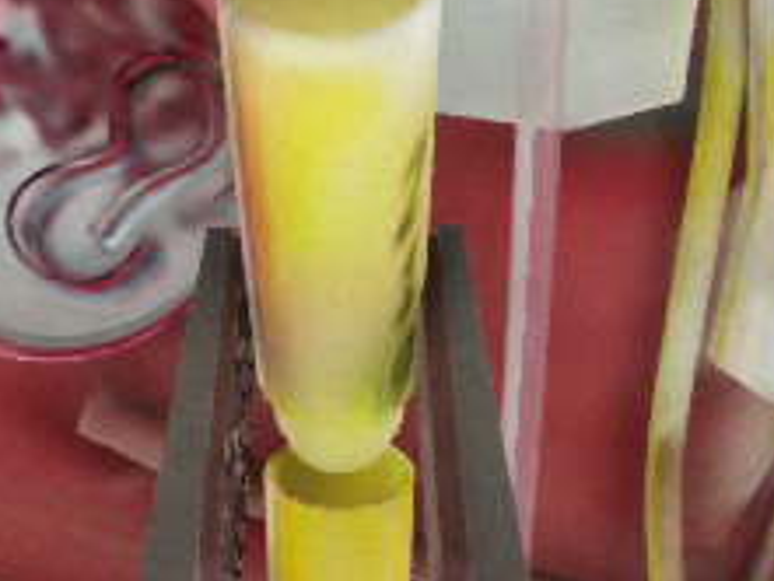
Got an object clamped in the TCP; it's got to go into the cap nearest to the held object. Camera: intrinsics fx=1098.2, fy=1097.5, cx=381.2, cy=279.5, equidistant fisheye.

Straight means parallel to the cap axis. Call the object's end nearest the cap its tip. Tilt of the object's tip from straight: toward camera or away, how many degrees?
Away, 26°

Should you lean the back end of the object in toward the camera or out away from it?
away

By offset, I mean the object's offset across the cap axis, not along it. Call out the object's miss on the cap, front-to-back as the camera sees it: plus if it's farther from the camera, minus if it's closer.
+1.7 mm

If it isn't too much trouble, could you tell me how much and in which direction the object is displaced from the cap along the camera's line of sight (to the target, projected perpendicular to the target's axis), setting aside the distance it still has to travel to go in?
1.7 mm away from the camera

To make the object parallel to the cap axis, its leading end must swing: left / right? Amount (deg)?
1 deg left

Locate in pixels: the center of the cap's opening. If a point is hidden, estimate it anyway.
(339, 471)

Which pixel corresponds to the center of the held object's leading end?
(339, 427)

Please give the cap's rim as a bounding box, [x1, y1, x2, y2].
[274, 439, 403, 507]

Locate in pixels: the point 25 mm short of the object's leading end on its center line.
(336, 327)

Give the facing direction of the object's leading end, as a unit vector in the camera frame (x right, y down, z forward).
[-0.01, 0.67, 0.74]

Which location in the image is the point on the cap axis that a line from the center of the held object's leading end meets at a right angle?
(339, 432)

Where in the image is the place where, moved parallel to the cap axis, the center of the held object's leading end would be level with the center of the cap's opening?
(339, 466)
